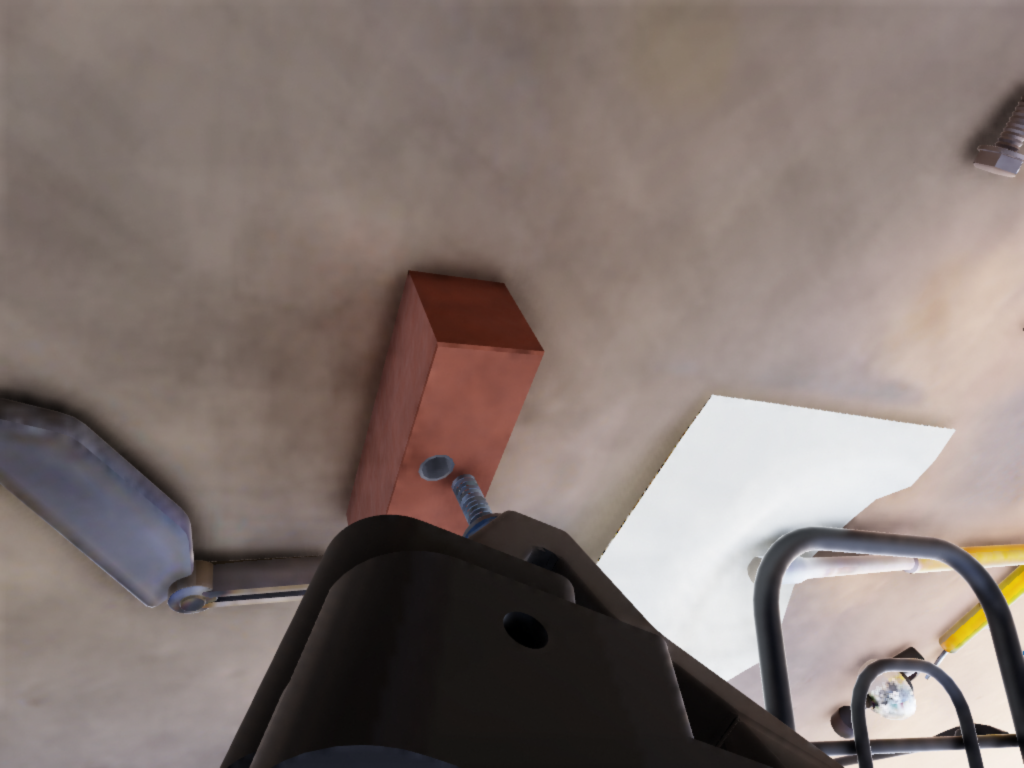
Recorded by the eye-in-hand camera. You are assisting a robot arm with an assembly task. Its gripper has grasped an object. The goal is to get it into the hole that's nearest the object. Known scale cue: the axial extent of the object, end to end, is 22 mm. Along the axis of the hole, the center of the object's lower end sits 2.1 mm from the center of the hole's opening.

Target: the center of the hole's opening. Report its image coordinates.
[436, 468]

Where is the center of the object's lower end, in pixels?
[463, 484]

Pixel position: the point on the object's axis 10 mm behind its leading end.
[477, 512]

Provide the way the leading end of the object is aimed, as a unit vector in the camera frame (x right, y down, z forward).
[-0.36, -0.50, 0.79]

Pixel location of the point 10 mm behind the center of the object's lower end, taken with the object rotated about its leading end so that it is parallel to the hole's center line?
[475, 517]

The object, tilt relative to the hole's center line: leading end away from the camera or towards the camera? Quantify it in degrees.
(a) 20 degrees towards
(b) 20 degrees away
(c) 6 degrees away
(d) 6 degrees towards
c

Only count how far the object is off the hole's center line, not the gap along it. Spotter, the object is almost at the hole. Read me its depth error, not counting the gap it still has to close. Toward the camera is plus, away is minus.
-5.8 mm

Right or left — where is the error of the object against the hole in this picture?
Right

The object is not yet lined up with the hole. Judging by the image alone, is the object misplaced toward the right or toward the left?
Toward the right

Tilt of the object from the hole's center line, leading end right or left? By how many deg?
4 degrees left

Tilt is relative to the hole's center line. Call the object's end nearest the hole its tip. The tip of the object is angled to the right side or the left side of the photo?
It is angled to the left side.
